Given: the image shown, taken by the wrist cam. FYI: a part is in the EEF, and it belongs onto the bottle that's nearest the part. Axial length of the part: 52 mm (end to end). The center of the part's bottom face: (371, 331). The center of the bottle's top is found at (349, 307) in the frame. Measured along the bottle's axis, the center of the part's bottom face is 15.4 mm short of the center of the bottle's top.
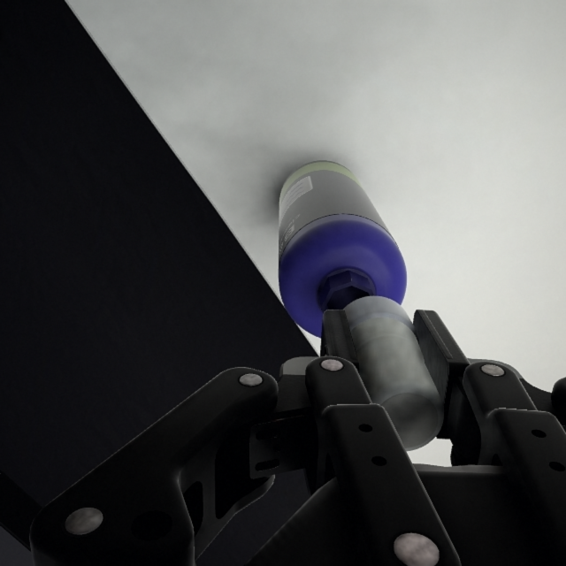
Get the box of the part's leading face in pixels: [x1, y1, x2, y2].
[332, 295, 410, 366]
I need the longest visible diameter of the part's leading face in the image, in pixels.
79
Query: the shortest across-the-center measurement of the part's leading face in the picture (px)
71
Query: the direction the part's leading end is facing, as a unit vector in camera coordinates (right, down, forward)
[0.00, -0.32, 0.95]
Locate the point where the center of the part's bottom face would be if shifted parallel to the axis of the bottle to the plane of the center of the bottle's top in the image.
(365, 311)
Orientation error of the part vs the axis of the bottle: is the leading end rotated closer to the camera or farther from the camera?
Farther
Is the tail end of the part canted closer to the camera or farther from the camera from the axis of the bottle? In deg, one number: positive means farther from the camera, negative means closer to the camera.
-3
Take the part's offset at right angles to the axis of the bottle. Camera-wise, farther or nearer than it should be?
Farther
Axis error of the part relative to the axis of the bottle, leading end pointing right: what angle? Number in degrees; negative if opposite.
-1
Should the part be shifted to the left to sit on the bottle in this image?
Yes
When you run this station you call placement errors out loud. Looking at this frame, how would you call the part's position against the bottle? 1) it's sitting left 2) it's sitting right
2
